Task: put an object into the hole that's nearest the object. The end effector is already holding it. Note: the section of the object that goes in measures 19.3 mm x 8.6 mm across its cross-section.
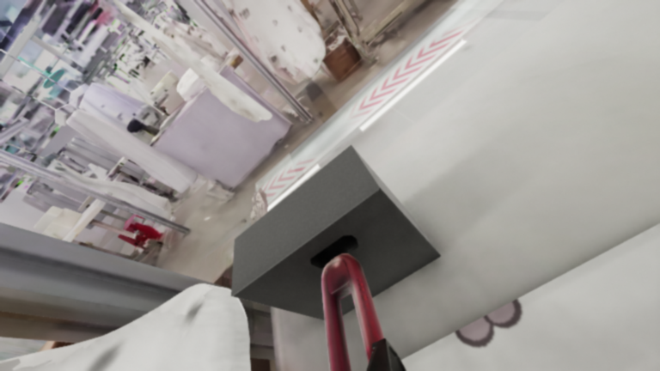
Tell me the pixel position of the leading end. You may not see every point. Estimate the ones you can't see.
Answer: (338, 259)
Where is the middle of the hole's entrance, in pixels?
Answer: (335, 252)
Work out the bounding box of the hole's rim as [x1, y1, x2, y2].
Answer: [310, 235, 360, 268]
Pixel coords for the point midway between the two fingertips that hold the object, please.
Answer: (355, 359)
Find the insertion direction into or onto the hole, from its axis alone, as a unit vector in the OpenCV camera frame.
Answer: [-0.25, -0.61, 0.75]
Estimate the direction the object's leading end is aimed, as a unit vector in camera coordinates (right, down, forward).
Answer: [-0.13, -0.57, 0.81]
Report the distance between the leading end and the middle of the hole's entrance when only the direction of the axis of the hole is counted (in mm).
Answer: 3.8
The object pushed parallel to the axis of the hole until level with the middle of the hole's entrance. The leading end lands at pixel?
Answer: (336, 252)
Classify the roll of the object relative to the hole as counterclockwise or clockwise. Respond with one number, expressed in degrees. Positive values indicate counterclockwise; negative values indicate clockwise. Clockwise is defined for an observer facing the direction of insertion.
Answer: +1
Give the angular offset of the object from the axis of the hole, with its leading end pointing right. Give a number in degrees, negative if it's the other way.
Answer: +6
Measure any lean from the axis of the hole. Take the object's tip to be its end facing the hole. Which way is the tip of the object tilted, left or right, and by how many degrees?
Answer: Right, 6 degrees
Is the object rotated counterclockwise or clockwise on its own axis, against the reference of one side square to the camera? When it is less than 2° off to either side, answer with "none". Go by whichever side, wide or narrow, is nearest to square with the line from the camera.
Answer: counterclockwise
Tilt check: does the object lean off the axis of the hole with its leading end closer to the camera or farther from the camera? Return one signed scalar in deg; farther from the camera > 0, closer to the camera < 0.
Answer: +6
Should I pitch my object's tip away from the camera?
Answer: No.
